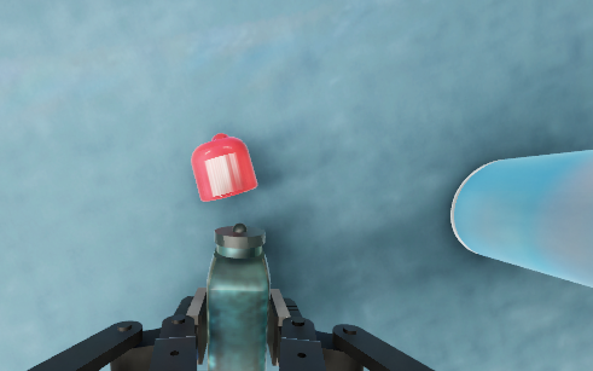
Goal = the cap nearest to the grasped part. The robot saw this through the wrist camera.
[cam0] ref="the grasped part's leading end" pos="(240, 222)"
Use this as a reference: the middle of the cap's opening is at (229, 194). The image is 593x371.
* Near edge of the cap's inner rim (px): (230, 196)
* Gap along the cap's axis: 13.1 mm
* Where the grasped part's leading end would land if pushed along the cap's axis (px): (232, 195)
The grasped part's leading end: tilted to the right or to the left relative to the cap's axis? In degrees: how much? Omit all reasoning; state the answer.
Right, 16.0°
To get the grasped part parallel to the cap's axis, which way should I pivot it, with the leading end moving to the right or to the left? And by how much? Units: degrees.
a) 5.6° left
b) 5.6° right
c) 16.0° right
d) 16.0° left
d
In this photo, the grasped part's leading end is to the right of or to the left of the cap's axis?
Right
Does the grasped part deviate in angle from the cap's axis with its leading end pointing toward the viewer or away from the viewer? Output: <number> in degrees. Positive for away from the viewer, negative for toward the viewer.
-1.9
